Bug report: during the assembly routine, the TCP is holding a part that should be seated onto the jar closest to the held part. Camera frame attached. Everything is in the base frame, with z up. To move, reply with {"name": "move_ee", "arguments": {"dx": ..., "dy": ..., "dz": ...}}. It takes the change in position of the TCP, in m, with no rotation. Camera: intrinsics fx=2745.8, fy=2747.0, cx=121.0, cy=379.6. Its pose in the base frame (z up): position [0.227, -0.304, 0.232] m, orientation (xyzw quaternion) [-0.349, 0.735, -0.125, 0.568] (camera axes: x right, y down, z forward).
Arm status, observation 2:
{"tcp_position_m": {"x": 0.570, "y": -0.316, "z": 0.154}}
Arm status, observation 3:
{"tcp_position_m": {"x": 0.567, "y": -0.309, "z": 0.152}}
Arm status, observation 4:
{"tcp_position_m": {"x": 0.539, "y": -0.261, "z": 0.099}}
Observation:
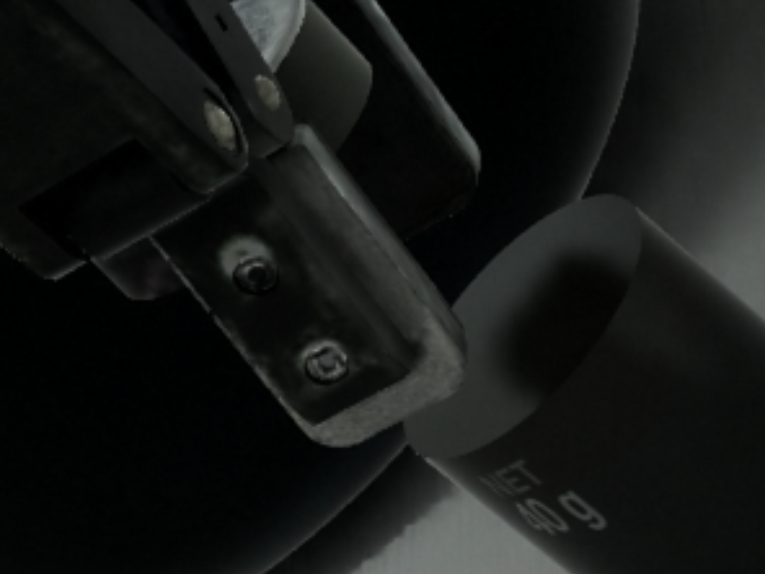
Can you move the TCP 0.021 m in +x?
{"name": "move_ee", "arguments": {"dx": 0.021, "dy": 0.000, "dz": 0.000}}
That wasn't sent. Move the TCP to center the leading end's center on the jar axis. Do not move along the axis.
{"name": "move_ee", "arguments": {"dx": -0.005, "dy": -0.008, "dz": 0.000}}
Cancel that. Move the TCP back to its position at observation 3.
{"name": "move_ee", "arguments": {"dx": 0.028, "dy": -0.048, "dz": 0.053}}
